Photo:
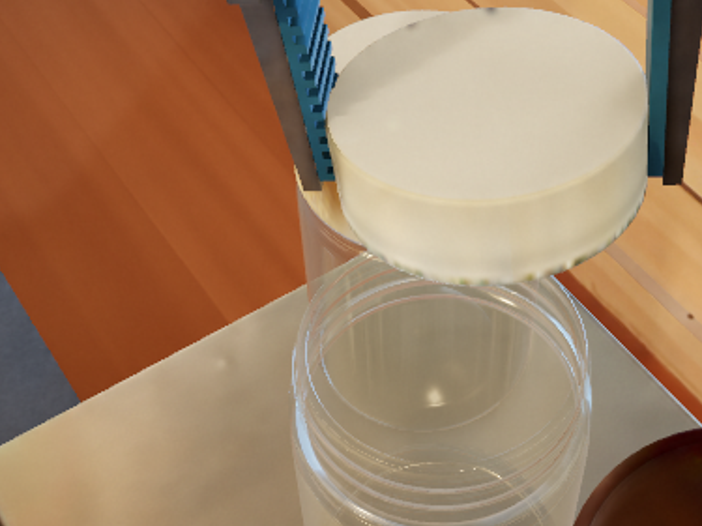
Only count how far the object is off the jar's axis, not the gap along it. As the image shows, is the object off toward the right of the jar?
Yes
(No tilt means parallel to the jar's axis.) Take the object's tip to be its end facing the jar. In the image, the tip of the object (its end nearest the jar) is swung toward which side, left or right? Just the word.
right
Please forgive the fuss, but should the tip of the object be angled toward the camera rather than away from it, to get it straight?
No
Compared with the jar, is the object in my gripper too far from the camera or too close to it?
It's too far from the camera.
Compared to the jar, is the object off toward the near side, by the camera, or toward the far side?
Toward the far side, 31.6 mm.
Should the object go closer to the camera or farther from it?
Closer
